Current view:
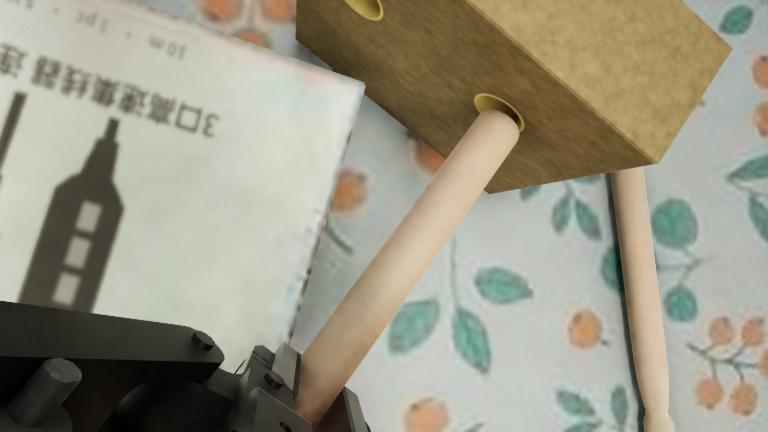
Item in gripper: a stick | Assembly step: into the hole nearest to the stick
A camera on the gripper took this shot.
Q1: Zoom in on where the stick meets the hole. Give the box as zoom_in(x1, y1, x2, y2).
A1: zoom_in(410, 50, 600, 240)
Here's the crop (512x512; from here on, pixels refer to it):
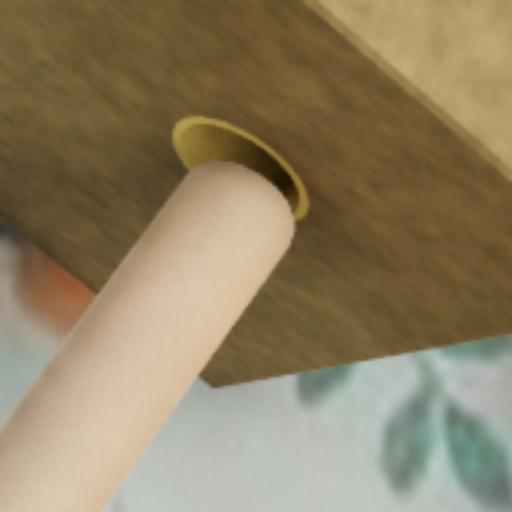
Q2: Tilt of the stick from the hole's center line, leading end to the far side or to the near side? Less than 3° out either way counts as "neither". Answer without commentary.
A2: far side
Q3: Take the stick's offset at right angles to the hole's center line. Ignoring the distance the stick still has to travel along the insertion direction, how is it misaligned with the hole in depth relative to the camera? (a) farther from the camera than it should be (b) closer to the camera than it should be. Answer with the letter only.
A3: b
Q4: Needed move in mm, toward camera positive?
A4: -2.3 mm
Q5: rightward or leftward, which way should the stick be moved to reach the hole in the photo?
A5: leftward
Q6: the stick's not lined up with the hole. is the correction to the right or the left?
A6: to the left
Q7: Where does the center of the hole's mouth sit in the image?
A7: (239, 171)
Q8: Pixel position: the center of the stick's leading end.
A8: (254, 187)
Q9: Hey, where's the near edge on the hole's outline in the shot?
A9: (257, 144)
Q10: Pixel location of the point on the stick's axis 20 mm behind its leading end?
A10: (169, 303)
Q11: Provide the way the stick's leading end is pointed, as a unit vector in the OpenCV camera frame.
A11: [0.59, -0.78, 0.21]
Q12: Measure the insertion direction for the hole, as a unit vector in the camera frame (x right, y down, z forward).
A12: [0.59, -0.80, 0.14]
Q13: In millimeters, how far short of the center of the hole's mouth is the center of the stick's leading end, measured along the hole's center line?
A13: 1.8 mm
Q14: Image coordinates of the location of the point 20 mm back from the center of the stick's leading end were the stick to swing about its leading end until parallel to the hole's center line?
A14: (168, 307)
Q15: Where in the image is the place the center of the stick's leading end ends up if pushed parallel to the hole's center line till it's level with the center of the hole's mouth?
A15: (261, 177)
